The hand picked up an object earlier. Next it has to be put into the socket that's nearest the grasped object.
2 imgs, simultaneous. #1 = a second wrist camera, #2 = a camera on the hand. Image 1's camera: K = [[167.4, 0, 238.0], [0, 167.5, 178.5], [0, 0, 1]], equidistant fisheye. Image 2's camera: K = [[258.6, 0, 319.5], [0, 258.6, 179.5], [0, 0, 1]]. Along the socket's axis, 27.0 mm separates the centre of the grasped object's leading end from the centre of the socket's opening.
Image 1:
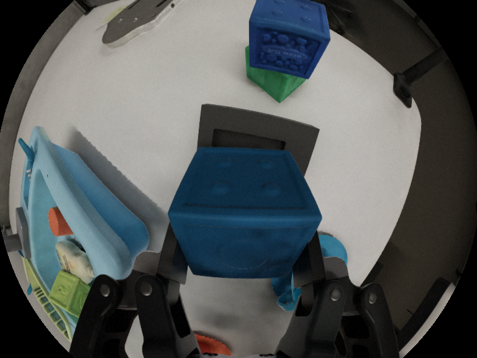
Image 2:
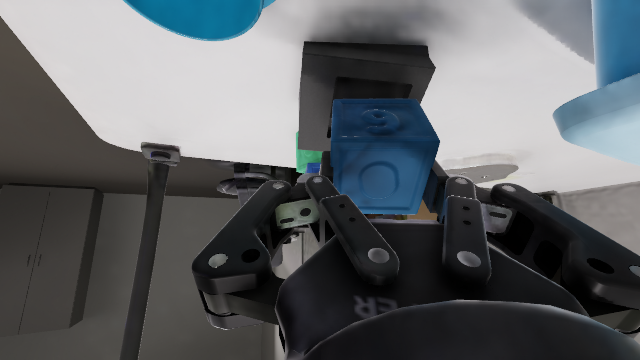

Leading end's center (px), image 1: (242, 184)
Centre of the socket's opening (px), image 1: (243, 167)
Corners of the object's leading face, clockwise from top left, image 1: (197, 145), (290, 149), (275, 213), (205, 210)
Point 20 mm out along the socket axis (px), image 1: (243, 179)
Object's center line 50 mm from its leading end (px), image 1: (241, 251)
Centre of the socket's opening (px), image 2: (366, 113)
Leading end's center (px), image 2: (370, 134)
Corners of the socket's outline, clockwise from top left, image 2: (336, 75), (413, 84), (390, 144), (326, 138)
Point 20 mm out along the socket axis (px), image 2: (368, 128)
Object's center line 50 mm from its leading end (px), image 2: (378, 177)
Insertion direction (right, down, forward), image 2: [0.02, -0.74, 0.68]
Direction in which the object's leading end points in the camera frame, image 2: [0.06, -0.64, 0.77]
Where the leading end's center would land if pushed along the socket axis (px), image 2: (366, 113)
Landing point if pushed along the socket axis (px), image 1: (243, 167)

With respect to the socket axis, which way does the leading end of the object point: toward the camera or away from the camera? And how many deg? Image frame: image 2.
Away, 8°

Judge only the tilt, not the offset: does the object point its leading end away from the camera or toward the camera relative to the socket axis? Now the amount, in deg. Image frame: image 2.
Away, 8°

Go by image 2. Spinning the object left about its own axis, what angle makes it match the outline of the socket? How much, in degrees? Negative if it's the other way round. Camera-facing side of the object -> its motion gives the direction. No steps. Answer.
-8

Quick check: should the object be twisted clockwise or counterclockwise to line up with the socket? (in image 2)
clockwise

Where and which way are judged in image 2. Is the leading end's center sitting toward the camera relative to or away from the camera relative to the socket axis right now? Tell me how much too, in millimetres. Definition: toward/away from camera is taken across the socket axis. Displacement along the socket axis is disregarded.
0 mm

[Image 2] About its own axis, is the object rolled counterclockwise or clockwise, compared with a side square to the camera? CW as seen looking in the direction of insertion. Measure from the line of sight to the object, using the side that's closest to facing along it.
Clockwise

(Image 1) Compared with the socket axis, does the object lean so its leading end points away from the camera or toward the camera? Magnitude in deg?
Toward, 8°
